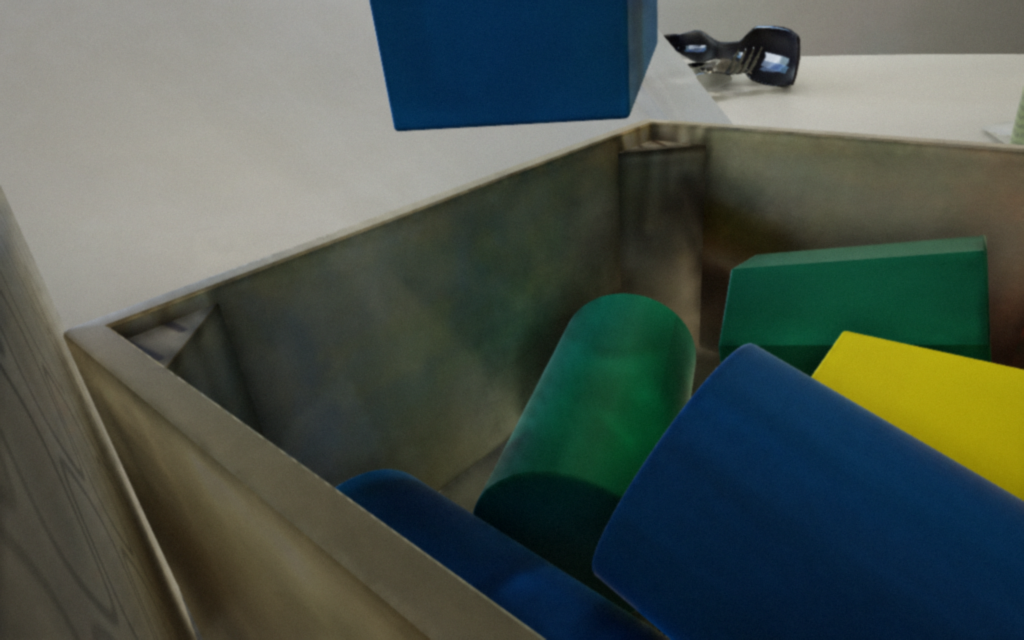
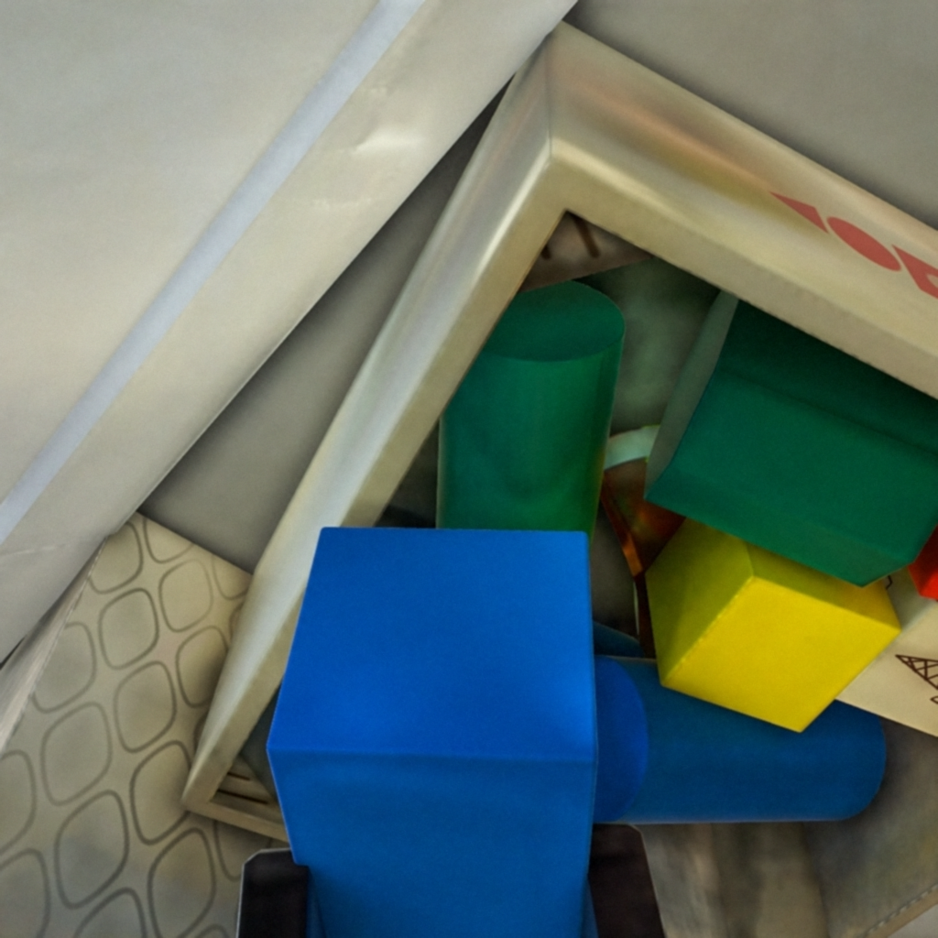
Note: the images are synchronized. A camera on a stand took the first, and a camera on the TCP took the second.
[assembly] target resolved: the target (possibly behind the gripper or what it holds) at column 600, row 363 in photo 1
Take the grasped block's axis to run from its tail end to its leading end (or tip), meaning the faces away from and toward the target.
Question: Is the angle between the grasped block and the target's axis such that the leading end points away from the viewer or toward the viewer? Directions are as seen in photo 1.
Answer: Away
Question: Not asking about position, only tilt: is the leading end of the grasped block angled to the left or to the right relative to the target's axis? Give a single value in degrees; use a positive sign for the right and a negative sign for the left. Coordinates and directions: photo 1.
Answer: 1
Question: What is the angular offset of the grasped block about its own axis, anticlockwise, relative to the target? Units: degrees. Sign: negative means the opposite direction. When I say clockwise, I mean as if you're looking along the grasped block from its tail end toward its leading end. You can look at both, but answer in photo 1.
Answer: 4
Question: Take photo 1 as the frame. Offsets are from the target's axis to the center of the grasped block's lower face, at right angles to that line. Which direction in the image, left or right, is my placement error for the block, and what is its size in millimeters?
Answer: Left, 5.9 mm
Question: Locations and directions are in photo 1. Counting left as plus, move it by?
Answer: -5.9 mm
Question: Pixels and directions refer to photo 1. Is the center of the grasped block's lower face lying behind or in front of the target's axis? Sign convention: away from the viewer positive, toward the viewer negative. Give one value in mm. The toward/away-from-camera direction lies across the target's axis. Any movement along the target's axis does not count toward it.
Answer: 9.2
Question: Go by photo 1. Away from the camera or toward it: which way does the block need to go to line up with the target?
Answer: toward
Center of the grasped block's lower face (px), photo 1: (552, 79)
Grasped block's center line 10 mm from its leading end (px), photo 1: (546, 9)
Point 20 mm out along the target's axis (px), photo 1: (597, 257)
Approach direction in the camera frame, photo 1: [0.09, 0.89, 0.46]
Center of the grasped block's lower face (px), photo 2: (461, 698)
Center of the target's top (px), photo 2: (520, 513)
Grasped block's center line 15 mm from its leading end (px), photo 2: (453, 803)
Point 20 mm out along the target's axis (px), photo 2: (520, 598)
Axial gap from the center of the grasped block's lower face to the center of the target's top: 46.4 mm
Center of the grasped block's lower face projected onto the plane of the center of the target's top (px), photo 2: (475, 474)
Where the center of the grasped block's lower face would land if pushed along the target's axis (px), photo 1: (566, 339)
